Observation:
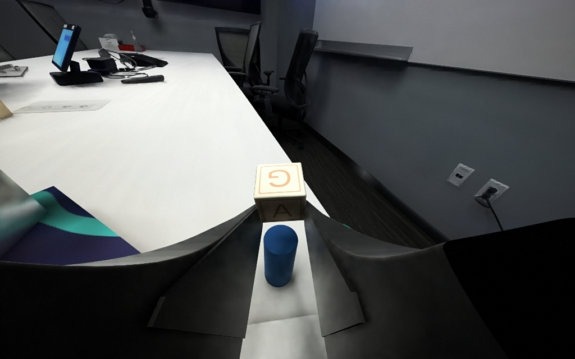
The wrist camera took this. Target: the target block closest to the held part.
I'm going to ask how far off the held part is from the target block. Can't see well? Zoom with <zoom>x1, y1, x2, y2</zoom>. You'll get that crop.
<zoom>230, 140, 360, 270</zoom>
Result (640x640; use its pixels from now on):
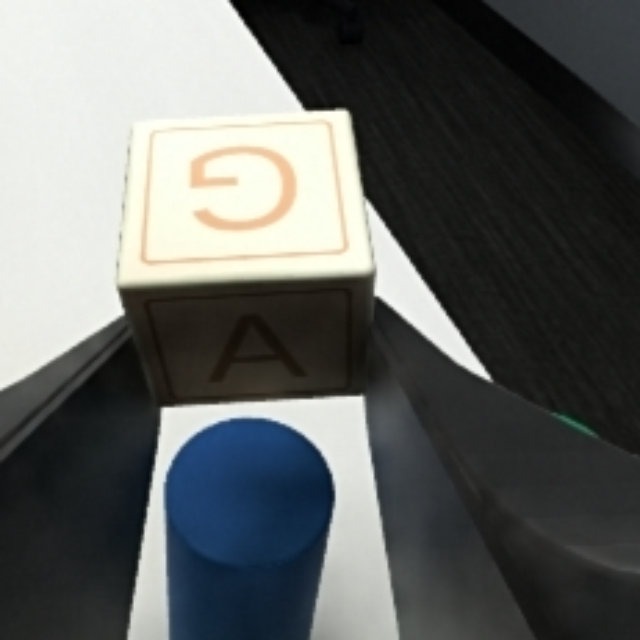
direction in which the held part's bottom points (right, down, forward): [0.02, 0.67, 0.74]
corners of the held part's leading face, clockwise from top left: (160, 253), (348, 242), (370, 398), (152, 412)
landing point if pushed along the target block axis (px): (249, 454)
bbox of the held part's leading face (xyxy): [152, 242, 370, 412]
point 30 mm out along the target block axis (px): (259, 365)
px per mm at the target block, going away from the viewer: 5.3
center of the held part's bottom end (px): (258, 320)
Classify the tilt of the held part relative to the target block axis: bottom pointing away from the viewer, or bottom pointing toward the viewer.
away
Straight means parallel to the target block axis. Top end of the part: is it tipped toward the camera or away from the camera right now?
toward
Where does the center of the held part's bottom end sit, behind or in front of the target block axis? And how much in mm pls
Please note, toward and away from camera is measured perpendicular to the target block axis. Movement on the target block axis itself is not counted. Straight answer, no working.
behind, 6 mm
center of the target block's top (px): (250, 485)
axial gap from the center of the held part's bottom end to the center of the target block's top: 33 mm
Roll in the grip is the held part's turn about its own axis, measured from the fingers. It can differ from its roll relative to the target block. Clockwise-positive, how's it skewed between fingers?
-2.5°
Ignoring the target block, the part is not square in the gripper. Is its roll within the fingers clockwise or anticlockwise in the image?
Anticlockwise
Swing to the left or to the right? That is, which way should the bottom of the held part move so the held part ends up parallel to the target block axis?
left
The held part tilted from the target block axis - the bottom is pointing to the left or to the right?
right
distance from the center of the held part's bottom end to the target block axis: 6 mm
